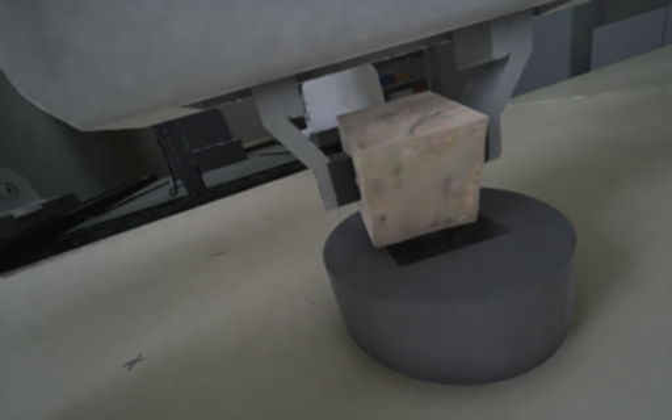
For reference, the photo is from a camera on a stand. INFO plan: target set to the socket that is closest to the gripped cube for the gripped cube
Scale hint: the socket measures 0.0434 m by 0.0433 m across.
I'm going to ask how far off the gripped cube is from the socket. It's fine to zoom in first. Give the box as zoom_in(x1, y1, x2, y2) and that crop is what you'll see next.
zoom_in(260, 80, 580, 400)
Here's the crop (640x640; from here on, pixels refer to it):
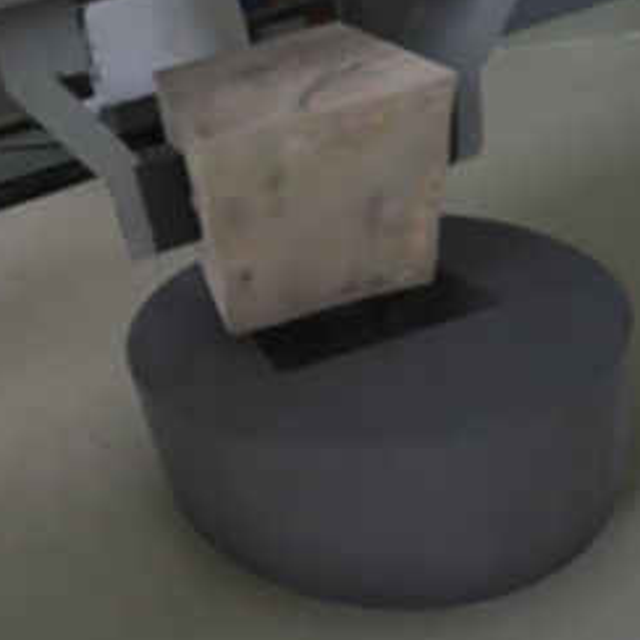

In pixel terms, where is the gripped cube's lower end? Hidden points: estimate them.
(292, 253)

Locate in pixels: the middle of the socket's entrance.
(336, 291)

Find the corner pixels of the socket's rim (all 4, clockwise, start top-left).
(214, 284), (376, 235), (508, 302), (279, 374)

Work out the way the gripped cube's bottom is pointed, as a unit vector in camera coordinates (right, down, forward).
[0.22, 0.79, 0.58]

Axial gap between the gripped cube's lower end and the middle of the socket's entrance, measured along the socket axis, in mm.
9.0 mm

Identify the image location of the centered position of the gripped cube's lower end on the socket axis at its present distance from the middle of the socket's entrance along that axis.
(331, 253)

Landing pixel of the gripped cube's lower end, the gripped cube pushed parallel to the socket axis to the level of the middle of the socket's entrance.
(299, 289)

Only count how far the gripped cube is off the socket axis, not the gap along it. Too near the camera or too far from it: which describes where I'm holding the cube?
Too far from it.

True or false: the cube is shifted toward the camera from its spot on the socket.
False

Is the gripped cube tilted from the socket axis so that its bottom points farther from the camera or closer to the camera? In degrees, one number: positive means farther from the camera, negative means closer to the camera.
+14

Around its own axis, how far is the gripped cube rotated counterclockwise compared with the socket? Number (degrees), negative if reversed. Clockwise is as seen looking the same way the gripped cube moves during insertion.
-3

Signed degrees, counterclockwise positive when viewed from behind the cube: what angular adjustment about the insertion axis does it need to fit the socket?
+3

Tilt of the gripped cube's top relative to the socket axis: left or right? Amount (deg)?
5° right

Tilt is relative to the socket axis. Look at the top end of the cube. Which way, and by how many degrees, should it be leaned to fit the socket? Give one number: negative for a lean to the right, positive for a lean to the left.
+5°

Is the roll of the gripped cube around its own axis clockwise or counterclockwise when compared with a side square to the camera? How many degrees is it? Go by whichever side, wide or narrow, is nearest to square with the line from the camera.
19° counterclockwise

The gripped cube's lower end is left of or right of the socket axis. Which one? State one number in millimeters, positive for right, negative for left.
-7.7

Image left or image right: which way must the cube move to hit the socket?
Image right

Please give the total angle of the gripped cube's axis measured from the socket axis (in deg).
15
